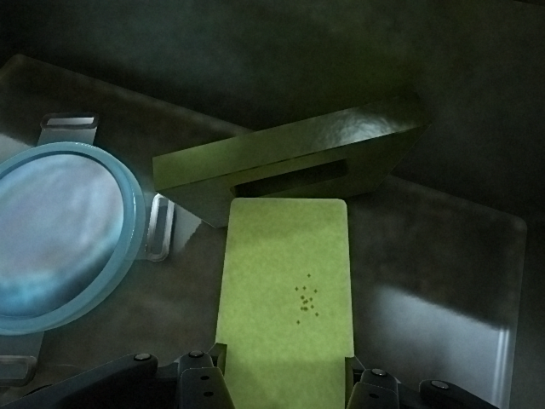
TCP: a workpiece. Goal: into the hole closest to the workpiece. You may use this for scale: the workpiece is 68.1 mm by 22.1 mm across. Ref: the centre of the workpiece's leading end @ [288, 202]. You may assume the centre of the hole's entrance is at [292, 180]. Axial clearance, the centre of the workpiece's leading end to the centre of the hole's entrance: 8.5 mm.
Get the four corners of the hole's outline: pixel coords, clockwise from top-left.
[227, 187], [358, 155], [348, 175], [238, 201]
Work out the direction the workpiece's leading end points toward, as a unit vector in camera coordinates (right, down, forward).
[0.05, -0.95, 0.32]
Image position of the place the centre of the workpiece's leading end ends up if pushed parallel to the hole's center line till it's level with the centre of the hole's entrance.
[284, 189]
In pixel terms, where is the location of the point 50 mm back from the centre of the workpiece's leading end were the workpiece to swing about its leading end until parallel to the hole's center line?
[308, 285]
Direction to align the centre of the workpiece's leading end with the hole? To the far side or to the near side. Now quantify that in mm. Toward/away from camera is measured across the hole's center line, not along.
Near side, 11.2 mm
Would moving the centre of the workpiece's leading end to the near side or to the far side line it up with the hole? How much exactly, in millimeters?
Near side, 11.2 mm
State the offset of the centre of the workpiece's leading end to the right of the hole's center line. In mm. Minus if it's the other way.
-5.8
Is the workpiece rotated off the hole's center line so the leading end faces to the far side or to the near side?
Far side
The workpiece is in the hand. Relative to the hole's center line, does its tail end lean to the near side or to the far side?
Near side
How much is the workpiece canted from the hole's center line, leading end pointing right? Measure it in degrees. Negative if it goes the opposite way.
14.9
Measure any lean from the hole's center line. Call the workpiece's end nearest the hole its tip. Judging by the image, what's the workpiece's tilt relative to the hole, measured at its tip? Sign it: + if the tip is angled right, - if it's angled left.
14.9°
